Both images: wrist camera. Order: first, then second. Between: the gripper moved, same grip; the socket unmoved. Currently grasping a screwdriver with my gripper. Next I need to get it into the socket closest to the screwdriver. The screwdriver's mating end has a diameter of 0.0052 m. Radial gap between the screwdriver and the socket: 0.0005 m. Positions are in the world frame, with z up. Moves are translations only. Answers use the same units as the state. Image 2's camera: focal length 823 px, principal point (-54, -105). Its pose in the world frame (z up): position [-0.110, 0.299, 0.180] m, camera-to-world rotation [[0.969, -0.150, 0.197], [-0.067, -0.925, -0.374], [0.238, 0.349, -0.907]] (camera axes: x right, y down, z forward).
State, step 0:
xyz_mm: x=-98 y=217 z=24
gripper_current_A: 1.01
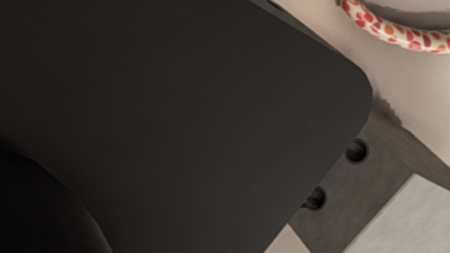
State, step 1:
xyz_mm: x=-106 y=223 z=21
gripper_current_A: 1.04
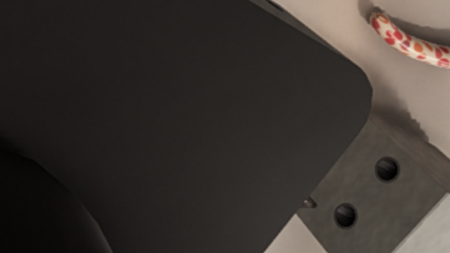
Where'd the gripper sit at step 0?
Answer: x=-98 y=217 z=24

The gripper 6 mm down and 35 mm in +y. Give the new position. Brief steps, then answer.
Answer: Now at x=-106 y=223 z=21
Move by x=0 y=35 z=-6
x: -106 + 0 = -106
y: 223 + 35 = 258
z: 21 - 6 = 15
Answer: x=-106 y=258 z=15
